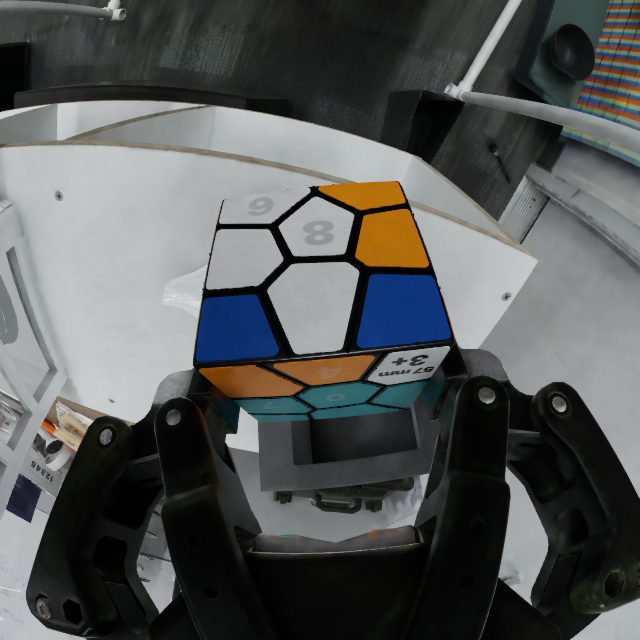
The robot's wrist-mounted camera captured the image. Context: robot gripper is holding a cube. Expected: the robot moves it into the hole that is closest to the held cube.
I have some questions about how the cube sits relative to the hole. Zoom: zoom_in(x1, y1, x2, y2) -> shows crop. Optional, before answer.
zoom_in(210, 230, 540, 560)
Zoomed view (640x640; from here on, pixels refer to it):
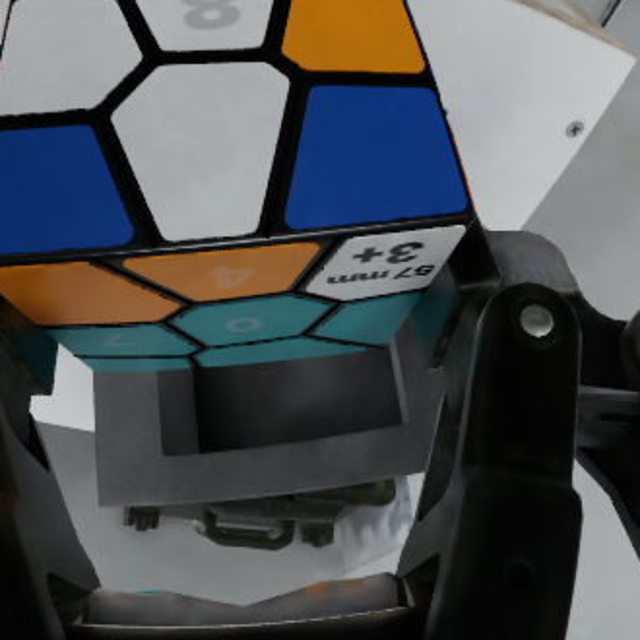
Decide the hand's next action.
Swing the cube's back end 10 deg to the left, pivoting on its leading end. Move the cube 11 mm toward the bottom of the picture. Then guide it straight in.
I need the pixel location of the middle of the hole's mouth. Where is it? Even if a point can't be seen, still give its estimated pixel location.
(268, 325)
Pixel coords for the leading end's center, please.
(228, 230)
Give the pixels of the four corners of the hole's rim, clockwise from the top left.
(149, 238), (364, 195), (409, 422), (162, 457)
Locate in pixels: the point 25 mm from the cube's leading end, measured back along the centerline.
(220, 169)
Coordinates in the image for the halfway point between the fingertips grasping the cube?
(219, 145)
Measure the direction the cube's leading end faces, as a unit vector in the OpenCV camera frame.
[0.08, 0.50, 0.86]
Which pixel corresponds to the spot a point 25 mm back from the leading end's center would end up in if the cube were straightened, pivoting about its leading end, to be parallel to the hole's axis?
(194, 174)
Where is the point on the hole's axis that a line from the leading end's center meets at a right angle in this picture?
(233, 277)
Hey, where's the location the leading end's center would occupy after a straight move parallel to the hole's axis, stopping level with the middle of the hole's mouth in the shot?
(263, 287)
